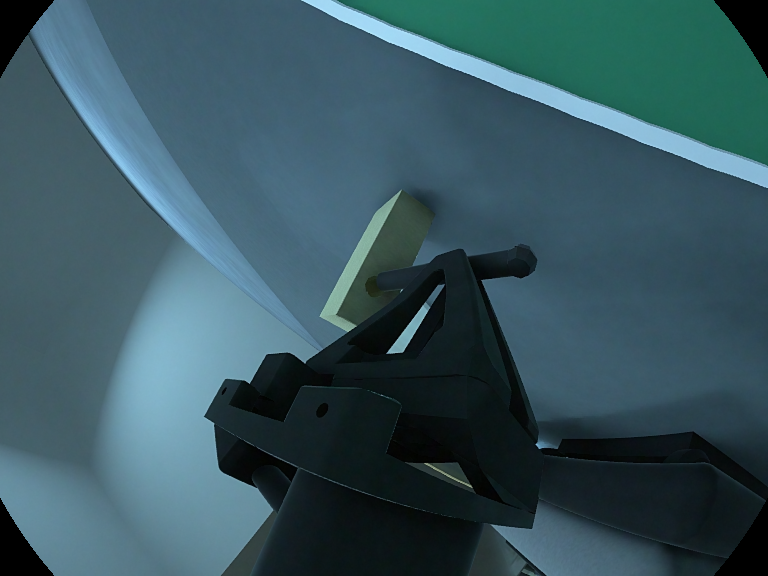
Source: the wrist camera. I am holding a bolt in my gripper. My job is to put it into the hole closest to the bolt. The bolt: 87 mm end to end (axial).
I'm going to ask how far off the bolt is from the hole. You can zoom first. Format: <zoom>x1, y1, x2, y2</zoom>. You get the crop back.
<zoom>330, 230, 430, 330</zoom>
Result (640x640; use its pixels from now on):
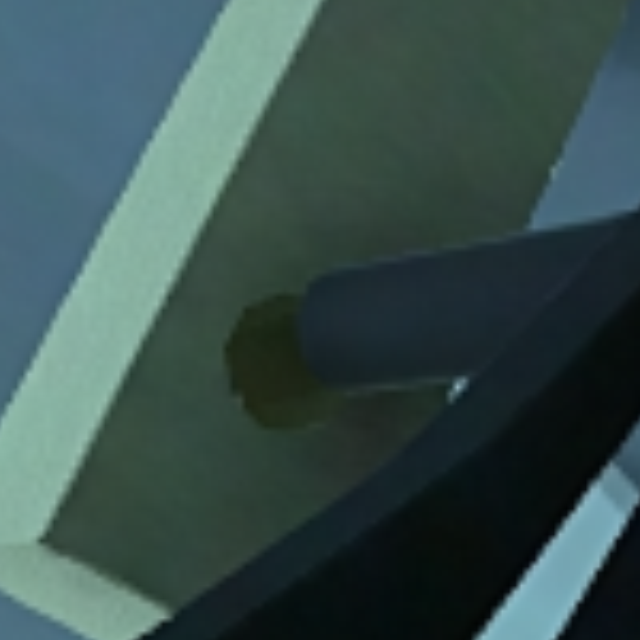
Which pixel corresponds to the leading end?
(343, 330)
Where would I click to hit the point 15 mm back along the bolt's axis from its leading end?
(467, 311)
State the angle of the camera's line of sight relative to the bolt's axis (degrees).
43
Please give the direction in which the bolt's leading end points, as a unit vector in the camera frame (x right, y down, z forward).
[-0.68, 0.09, 0.73]
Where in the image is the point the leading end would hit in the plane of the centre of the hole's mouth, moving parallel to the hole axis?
(308, 342)
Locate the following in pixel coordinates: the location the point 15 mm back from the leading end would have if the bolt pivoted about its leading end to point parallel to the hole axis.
(418, 306)
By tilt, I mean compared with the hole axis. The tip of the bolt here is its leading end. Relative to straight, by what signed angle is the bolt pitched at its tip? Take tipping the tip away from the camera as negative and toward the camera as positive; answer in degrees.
+18°
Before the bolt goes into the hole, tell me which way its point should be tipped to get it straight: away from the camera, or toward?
Away
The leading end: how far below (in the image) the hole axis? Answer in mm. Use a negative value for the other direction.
-1
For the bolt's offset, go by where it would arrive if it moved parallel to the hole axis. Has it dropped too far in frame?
No
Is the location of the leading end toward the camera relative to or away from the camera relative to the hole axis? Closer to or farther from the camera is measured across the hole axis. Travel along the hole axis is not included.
away
